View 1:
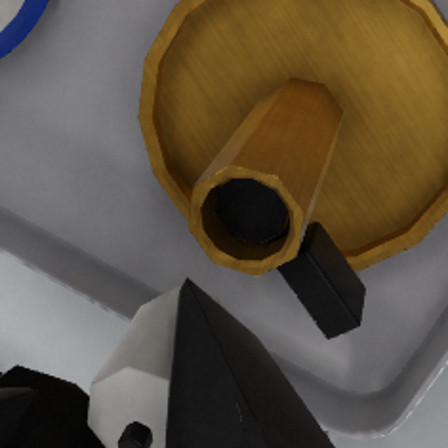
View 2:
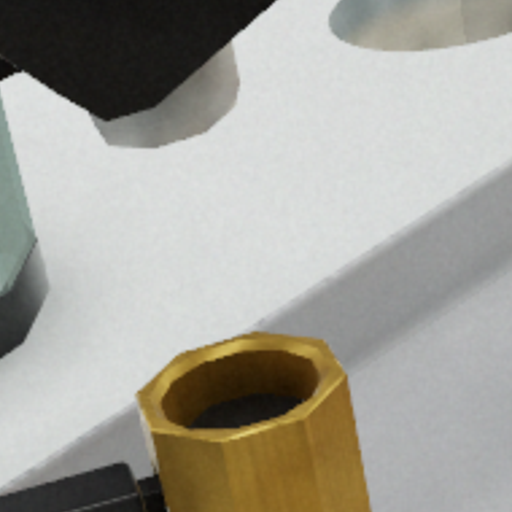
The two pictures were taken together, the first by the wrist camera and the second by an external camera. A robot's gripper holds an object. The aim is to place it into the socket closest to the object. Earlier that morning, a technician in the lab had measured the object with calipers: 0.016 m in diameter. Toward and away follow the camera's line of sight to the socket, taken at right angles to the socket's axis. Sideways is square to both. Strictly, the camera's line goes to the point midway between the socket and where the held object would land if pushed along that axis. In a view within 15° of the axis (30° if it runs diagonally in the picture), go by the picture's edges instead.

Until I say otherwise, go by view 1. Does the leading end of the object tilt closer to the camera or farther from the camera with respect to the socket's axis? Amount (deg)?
Farther, 0.5°
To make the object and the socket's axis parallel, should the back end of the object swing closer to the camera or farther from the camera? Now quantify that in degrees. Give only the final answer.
Farther, 0.5°
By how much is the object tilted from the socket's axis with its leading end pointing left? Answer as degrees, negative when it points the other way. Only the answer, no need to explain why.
0.8
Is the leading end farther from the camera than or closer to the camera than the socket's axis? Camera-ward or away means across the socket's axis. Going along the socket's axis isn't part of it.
Farther
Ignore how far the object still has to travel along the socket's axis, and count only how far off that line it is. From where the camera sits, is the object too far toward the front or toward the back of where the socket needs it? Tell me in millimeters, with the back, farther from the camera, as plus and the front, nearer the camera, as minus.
+2.1 mm
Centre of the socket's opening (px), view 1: [243, 222]
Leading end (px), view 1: [192, 327]
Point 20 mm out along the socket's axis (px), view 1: [216, 271]
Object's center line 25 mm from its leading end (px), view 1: [136, 439]
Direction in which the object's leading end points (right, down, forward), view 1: [0.29, -0.32, 0.90]
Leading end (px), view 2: [166, 118]
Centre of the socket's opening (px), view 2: [238, 383]
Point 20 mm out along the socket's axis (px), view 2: [207, 231]
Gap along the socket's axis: 33.8 mm
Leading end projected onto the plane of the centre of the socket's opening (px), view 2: [221, 381]
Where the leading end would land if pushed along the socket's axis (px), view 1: [242, 232]
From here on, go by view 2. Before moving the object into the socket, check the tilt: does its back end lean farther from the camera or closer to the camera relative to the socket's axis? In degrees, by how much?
Closer, 0.9°
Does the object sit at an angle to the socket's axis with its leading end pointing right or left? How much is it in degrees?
Right, 0.4°
